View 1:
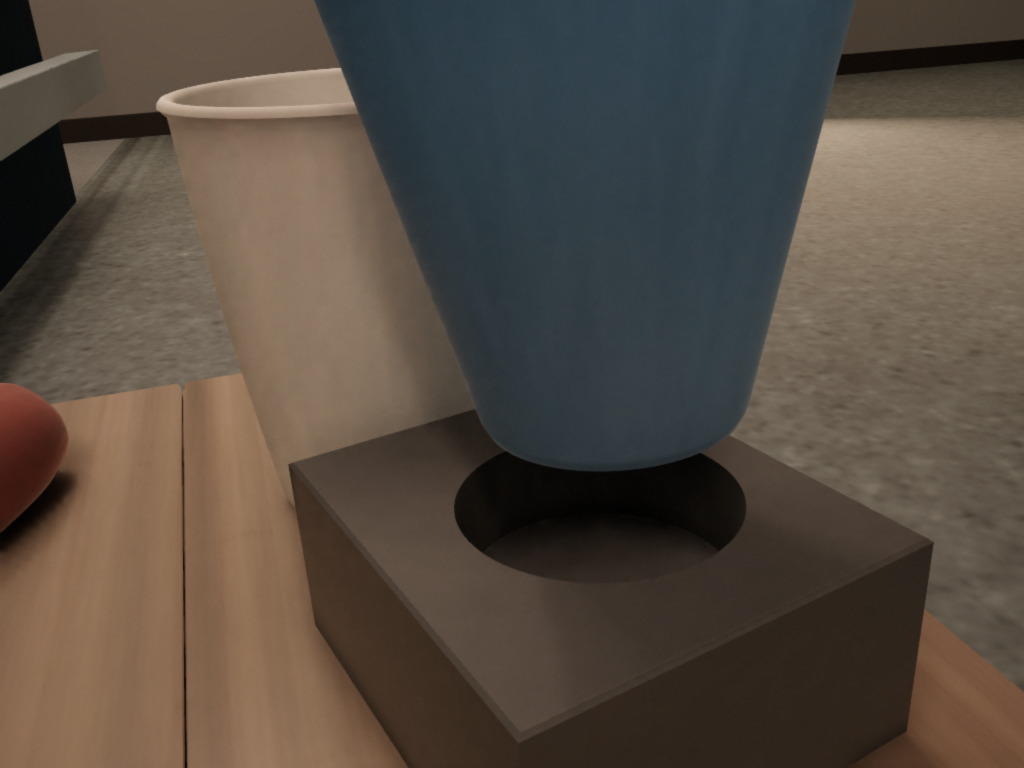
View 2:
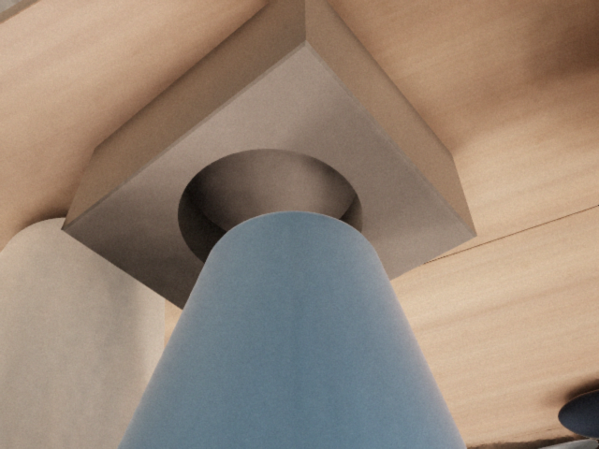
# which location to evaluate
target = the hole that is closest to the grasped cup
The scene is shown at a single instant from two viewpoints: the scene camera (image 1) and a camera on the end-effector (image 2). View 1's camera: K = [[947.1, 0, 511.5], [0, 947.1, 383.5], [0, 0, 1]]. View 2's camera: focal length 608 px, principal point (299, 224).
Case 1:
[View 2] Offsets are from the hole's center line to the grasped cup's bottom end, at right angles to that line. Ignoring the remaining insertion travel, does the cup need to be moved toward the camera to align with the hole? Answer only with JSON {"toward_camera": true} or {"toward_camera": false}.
{"toward_camera": false}

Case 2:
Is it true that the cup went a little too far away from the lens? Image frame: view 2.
No

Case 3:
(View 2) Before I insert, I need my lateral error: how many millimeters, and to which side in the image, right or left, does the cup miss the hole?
6 mm, right

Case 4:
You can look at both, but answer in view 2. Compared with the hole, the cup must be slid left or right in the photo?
Left

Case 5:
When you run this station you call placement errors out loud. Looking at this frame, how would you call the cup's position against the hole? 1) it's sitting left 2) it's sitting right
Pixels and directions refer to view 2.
2

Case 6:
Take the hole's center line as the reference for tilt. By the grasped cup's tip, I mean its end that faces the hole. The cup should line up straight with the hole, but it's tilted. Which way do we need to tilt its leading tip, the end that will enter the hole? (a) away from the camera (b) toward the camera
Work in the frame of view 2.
a
